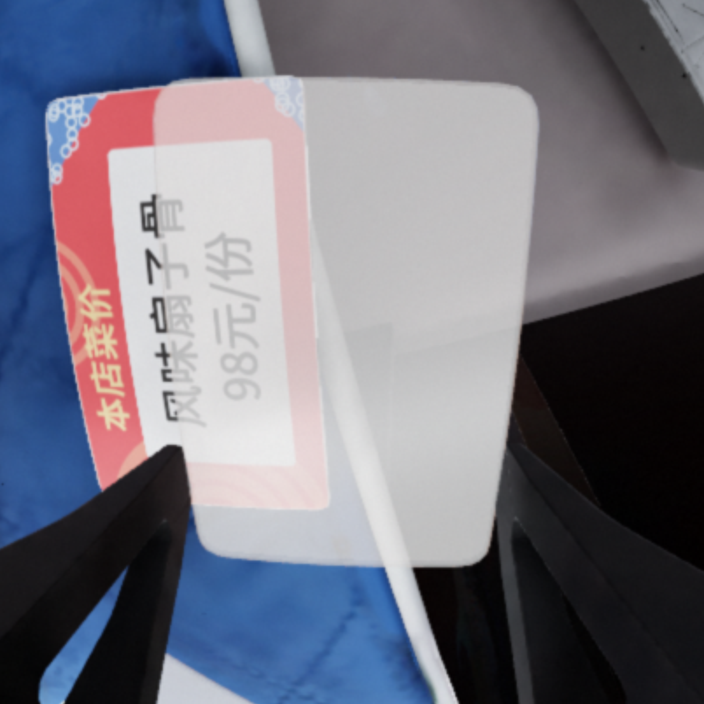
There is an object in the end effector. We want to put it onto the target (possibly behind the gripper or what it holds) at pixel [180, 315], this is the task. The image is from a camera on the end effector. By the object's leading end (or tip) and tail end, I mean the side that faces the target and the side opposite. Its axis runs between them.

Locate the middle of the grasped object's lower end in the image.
(340, 364)
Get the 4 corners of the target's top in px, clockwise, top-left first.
(42, 98), (306, 71), (333, 512), (100, 497)
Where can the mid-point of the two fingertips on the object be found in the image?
(341, 472)
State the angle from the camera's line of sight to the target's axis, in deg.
26°
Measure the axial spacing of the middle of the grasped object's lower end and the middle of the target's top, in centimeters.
1.23 cm
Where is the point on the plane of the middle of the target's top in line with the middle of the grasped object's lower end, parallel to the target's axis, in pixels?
(346, 341)
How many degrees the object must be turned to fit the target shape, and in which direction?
4° counterclockwise
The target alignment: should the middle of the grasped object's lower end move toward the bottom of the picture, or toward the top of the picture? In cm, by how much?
Up, 0.43 cm
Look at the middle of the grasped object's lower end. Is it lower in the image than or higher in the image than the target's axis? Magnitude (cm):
Lower, 0.43 cm
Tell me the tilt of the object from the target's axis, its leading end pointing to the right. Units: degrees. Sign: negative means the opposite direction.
-2
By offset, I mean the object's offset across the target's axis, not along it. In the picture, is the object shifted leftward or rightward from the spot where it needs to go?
It's shifted rightward.
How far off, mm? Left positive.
-32.9 mm
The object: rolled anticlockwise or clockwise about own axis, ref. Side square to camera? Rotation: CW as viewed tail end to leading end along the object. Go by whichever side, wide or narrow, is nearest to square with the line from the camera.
Anticlockwise
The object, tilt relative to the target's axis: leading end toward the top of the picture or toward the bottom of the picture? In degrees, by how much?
Up, 6°
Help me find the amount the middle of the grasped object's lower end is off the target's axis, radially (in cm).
3.32 cm
